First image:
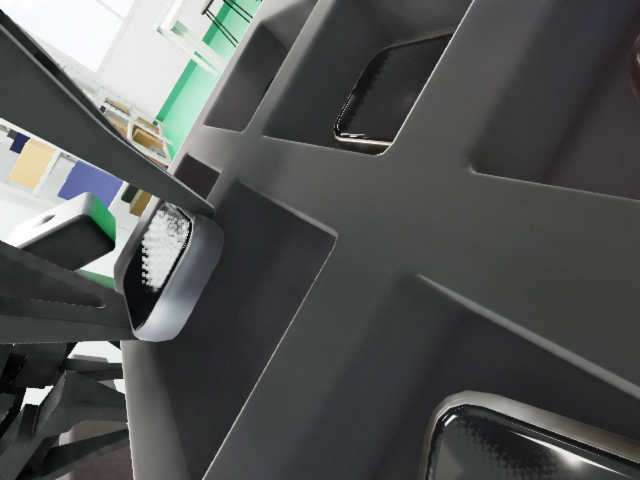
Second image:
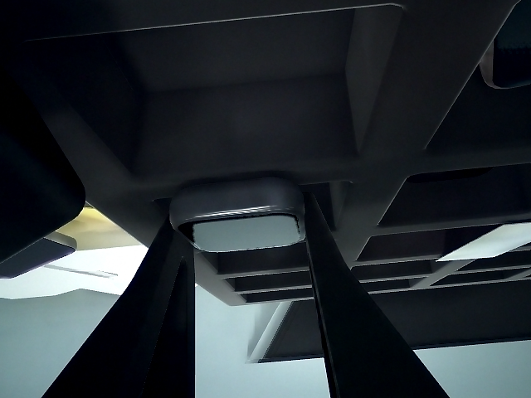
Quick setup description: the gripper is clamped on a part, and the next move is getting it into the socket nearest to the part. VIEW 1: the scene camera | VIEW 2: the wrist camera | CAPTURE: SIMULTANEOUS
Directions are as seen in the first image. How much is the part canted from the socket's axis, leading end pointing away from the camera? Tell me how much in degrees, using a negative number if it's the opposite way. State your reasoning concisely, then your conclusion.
If it were straight, the part would be seen about 69° from end-on
It's seen about 69° from end-on
Its tail end leans 69 - 69 = 0°
Final answer: 0
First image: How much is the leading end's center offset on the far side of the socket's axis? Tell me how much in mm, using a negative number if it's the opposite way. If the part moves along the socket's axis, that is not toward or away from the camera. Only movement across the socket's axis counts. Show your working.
The first image: leading end at (187, 268), socket at (217, 296)
The second image: leading end at (242, 199), socket at (257, 218)
Let g be the gap along the axis, d the offset away from the first image's camera, and s the offset downward in the first image
s ≈ -5.3 mm
In the first image it looks 12.0 mm out along the axis: 0.89 g + 0.46 d + 0.02 s = 12.0
In the second image it looks -6.1 mm out along the axis: 0.96 g - 0.26 d + 0.1 s = -6.1
Solving: g = 0.9 mm, d = 24.6 mm
Final answer: 24.6
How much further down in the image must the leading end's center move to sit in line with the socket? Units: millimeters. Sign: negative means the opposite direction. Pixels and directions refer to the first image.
5.3
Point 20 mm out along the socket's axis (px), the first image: (139, 274)
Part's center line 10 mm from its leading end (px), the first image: (156, 258)
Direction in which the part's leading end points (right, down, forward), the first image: [0.67, 0.36, 0.65]
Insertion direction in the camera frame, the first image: [0.67, 0.37, 0.64]
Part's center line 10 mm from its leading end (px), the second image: (244, 231)
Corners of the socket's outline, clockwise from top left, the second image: (148, 200), (353, 181), (336, 231), (190, 244)
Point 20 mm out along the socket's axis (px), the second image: (262, 274)
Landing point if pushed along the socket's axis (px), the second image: (242, 196)
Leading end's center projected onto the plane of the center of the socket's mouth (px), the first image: (190, 268)
